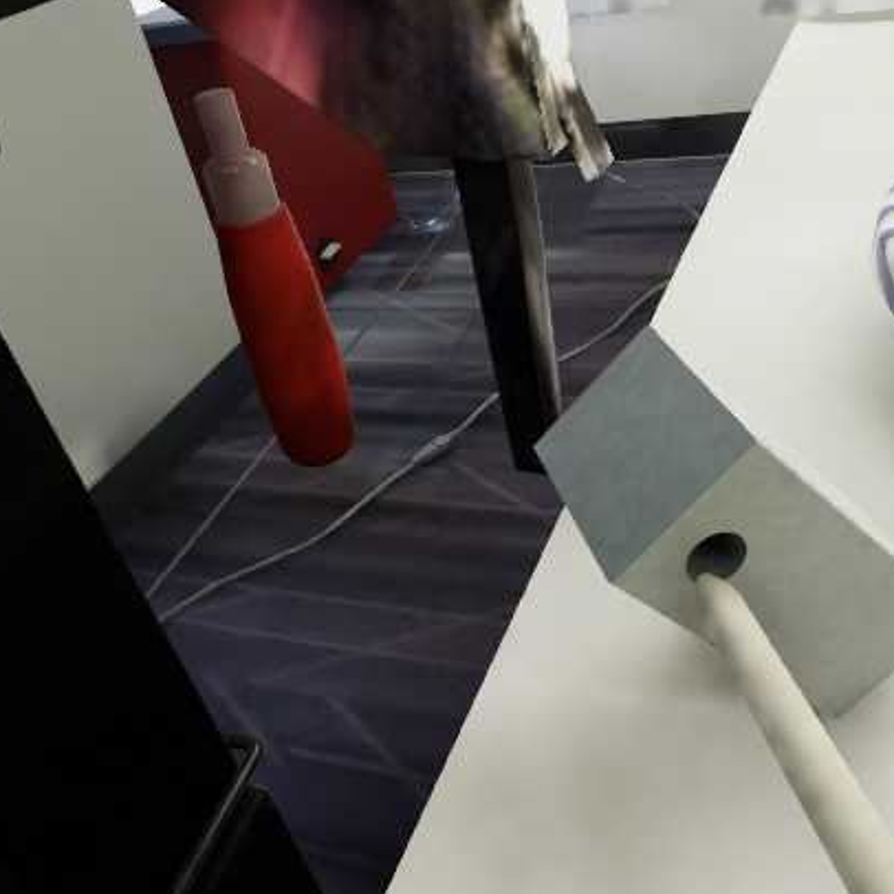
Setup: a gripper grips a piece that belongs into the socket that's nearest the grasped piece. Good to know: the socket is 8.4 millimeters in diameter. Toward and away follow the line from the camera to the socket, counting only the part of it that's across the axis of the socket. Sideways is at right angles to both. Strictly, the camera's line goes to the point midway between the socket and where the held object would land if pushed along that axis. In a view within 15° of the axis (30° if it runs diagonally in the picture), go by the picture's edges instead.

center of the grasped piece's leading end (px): [704, 579]
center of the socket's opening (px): [716, 558]
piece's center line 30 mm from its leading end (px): [807, 757]
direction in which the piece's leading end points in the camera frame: [-0.15, -0.46, 0.87]
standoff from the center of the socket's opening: 1 mm
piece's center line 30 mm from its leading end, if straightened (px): [834, 769]
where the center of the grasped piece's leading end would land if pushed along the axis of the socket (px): [702, 576]
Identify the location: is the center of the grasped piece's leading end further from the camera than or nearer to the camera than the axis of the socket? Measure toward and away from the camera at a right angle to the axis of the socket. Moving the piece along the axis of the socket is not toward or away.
further
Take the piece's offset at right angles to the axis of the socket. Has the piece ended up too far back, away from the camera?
Yes
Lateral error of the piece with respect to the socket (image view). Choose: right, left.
Left
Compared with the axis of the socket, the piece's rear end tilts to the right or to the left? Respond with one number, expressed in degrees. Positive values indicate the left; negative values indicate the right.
3
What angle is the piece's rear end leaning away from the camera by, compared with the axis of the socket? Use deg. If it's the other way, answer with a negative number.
-8
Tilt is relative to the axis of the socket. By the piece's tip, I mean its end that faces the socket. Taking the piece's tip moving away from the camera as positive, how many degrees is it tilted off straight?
8°
